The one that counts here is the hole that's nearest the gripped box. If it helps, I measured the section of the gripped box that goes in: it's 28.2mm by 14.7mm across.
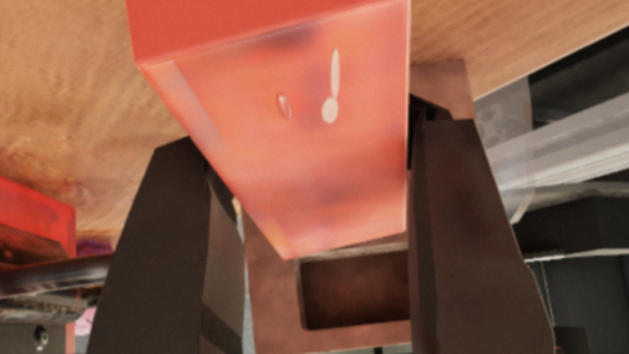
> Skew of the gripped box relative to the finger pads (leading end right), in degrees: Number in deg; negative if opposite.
-2
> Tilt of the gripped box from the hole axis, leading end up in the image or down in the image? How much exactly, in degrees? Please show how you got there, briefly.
Leading end at (336, 216)
50 mm back along its center line: (318, 132)
If it were straight, that would be at (324, 161)
The difference has a component of 29.1 px up in the image
At about 6.27 px/mm, that's 29.1 / 6.27 = 4.6 mm
Its tail end leans asin(4.6 / 50) = 5° that way, so its leading end points down in the image
Answer: Down, 5°
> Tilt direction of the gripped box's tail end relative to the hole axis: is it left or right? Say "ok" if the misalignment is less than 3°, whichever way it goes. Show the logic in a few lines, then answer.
Leading end at (336, 216)
50 mm back along its center line: (318, 132)
If it were straight, that would be at (324, 161)
The difference has a component of 5.6 px left
At about 6.52 px/mm, that's 5.6 / 6.52 = 0.9 mm
Its tail end leans asin(0.9 / 50) = 1° that way, so its leading end points right
Answer: ok
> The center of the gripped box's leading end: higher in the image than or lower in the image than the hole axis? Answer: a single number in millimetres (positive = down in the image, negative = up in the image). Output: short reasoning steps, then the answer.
Leading end at (336, 216), hole at (363, 285)
Gap along the axis ≈ 9.1 mm
Pushed straight in, it lands at (337, 222)
Its miss has a component of 63.2 px up in the image
Scale that way ≈ 4.33 px/mm
Offset = 63.2 / 4.33 = 14.6 mm
Answer: -14.6
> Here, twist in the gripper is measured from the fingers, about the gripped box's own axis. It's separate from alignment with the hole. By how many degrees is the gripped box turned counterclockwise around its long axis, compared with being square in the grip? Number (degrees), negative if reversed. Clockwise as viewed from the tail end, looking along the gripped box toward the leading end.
9
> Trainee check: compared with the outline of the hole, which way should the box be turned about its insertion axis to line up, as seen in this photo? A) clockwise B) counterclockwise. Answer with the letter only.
A
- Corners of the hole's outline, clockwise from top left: (292, 255), (425, 239), (439, 316), (301, 331)
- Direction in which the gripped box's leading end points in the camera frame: [0.16, 0.33, 0.93]
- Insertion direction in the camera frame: [0.15, 0.25, 0.96]
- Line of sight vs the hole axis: 4°
